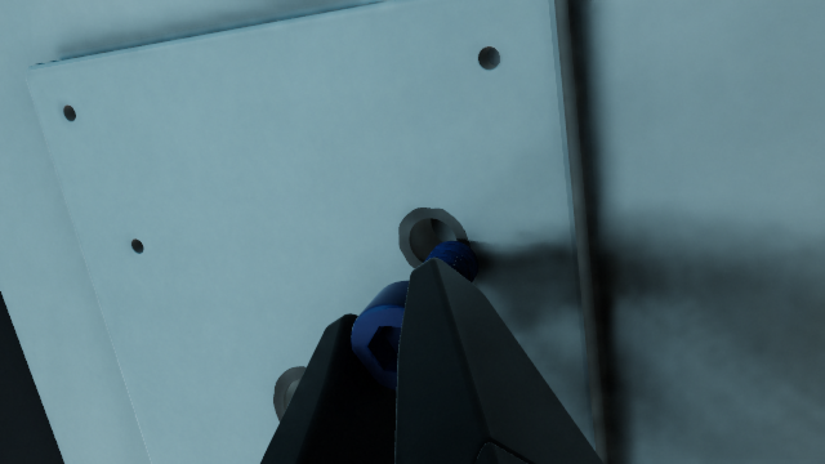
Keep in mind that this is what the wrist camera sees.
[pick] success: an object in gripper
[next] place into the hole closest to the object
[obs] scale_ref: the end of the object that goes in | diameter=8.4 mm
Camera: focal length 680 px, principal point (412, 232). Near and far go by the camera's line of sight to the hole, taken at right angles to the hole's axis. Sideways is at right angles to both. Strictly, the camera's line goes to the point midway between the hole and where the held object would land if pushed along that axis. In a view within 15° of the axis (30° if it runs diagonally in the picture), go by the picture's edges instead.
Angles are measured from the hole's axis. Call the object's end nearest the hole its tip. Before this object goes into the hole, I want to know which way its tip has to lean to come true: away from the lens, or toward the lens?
Toward the lens
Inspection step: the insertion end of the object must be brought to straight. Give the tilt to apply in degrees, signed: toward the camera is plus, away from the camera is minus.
3.2°
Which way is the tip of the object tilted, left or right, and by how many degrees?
Left, 3.0 degrees
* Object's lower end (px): (454, 262)
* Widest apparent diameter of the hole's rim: 52 px
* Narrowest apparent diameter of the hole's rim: 45 px
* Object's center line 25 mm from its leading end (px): (402, 334)
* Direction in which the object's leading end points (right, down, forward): [0.33, -0.34, 0.88]
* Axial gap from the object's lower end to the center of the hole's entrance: 2 mm
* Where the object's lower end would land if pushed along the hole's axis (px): (458, 258)
